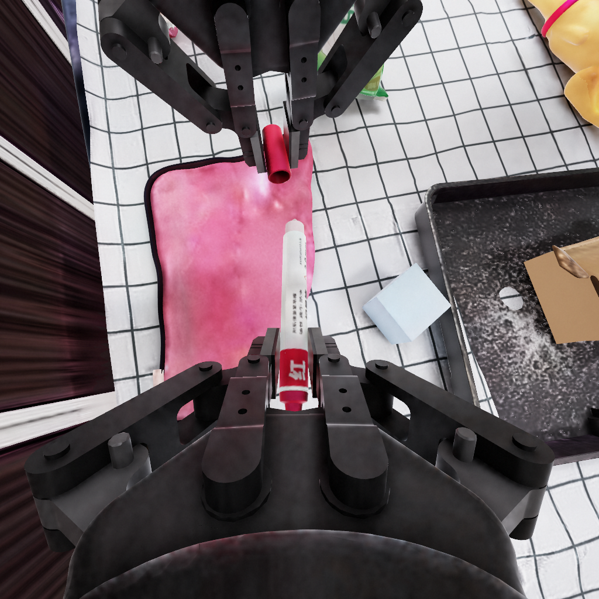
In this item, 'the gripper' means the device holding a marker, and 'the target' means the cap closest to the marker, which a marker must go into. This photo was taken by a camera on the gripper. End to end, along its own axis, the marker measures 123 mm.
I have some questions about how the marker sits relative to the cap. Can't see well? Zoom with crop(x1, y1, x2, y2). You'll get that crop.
crop(220, 140, 370, 290)
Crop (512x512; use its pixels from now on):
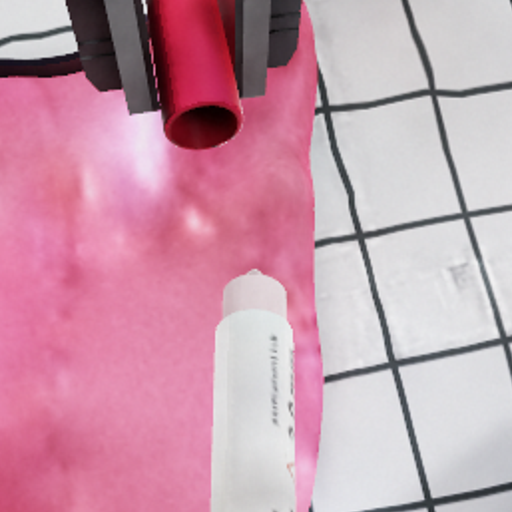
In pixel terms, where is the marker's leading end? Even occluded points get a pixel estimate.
[254, 272]
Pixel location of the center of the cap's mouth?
[204, 127]
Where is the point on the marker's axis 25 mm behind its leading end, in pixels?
[254, 374]
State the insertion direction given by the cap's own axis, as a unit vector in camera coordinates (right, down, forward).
[-0.18, -0.97, 0.17]
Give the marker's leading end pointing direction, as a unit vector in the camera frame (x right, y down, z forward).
[0.00, -0.90, 0.43]
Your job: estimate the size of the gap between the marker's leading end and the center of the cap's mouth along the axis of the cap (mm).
30.0 mm
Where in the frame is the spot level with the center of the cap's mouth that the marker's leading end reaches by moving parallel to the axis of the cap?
[229, 138]
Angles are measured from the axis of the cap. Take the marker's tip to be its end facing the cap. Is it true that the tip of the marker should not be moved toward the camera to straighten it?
No
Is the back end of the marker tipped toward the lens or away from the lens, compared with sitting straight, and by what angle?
Toward the lens, 16°
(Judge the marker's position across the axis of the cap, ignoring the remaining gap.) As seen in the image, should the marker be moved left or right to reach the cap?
Left
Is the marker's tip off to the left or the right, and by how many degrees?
The right, 9°
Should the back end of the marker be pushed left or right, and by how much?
Right, 9°
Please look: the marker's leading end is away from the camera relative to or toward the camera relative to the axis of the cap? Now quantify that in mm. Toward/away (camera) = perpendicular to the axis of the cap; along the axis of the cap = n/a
away, 5.3 mm
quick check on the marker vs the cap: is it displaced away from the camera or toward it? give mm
away from the camera, 5.3 mm
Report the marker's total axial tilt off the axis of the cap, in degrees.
19°
